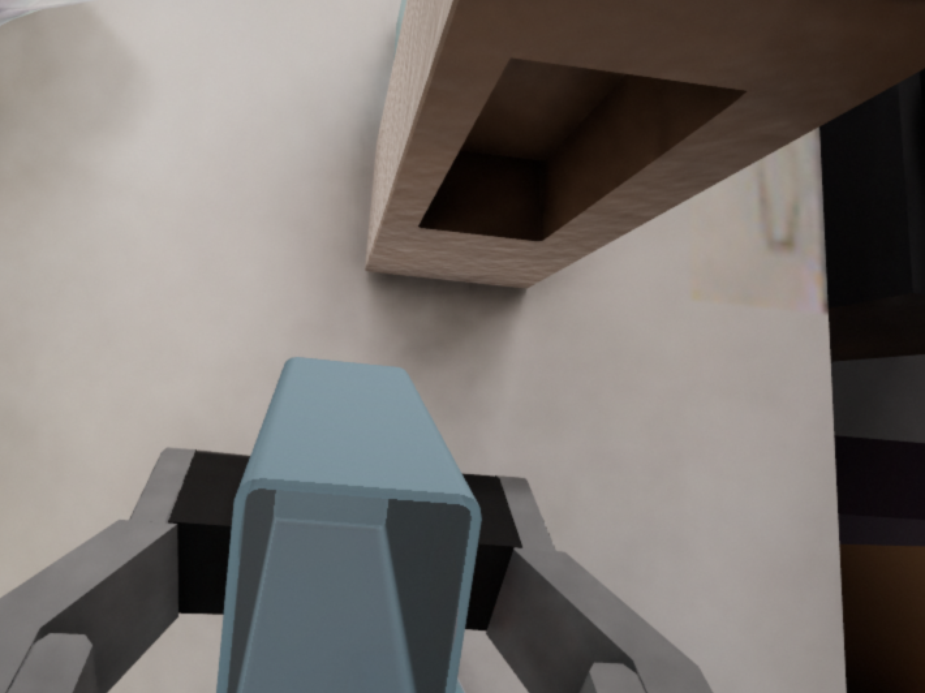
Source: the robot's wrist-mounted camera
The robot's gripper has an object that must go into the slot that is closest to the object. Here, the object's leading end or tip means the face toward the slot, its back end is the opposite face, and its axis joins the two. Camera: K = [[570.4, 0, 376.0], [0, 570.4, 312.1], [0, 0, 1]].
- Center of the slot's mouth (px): [531, 180]
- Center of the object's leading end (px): [353, 403]
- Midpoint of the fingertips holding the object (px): [344, 487]
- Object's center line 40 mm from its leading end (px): [328, 608]
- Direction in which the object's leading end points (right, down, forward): [0.12, -0.98, -0.13]
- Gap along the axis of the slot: 0.0429 m
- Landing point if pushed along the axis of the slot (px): [374, 176]
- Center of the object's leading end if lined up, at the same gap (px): [521, 417]
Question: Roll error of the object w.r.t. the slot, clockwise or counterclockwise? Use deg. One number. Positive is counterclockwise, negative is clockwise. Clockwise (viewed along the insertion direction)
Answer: -1
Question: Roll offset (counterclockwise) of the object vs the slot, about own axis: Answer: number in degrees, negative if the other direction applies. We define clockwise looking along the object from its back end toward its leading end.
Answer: -1
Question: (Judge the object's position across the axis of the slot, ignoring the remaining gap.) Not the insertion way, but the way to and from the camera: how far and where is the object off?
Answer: 0.9 mm too far from the camera
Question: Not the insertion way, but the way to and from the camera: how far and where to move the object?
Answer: 0.9 mm closer to the camera
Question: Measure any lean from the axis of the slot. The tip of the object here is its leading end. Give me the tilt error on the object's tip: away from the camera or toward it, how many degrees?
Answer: Toward the camera, 16°
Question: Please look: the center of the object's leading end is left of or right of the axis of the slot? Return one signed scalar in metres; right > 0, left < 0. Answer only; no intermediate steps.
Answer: -0.0293
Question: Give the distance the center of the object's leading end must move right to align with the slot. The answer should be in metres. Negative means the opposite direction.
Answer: +0.0293
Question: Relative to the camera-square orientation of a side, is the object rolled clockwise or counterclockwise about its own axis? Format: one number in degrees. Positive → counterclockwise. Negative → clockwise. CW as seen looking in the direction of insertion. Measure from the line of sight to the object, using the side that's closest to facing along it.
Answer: -4
